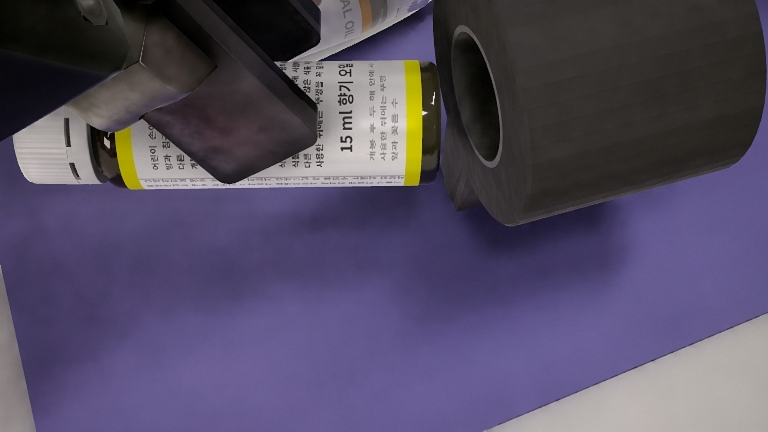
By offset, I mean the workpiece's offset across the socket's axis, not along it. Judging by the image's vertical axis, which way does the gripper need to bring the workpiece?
Up

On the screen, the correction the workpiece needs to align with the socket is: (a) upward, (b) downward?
(a) upward

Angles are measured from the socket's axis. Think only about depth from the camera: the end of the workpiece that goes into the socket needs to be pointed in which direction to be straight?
Away from the camera

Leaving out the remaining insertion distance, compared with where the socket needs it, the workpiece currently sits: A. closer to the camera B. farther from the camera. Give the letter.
B

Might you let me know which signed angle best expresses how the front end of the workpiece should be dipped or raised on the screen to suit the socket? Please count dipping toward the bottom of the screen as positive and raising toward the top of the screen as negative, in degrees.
-13°

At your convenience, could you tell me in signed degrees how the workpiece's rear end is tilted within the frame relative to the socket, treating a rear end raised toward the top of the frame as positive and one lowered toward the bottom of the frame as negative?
+13°

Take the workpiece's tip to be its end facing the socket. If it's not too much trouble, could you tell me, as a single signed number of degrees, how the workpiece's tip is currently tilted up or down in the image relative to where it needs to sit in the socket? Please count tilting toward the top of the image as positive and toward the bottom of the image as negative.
-13°
